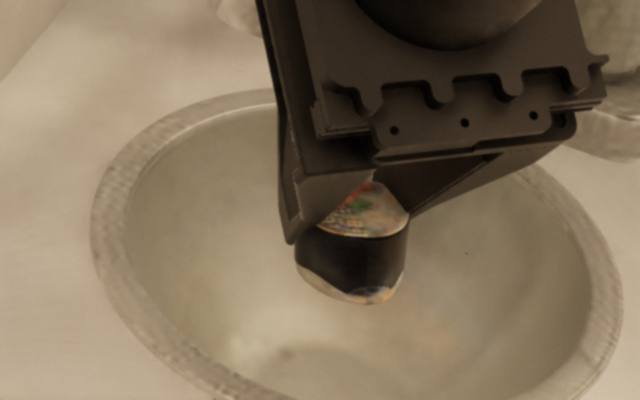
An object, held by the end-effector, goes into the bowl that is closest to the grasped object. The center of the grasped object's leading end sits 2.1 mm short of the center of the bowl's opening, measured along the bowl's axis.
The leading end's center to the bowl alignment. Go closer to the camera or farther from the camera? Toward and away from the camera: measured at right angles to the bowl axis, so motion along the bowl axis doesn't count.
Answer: Farther
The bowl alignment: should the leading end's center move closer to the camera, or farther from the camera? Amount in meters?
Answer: Farther, 0.0158 m
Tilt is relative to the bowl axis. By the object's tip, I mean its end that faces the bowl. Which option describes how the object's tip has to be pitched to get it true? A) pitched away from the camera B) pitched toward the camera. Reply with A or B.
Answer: A
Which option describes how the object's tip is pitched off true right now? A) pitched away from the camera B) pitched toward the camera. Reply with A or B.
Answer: B
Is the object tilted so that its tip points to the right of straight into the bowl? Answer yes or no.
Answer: yes
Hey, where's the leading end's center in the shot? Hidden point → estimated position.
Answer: (351, 274)
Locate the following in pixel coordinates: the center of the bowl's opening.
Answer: (360, 247)
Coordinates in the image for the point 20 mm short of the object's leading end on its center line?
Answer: (361, 217)
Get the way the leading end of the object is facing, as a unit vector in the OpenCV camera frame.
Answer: [-0.14, 0.84, 0.53]
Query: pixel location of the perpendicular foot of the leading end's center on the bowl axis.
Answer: (362, 242)
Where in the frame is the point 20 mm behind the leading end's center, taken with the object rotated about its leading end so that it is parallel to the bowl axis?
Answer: (364, 222)
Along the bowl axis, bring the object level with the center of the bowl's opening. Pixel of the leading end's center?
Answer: (349, 279)
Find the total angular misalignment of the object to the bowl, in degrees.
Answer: 7°
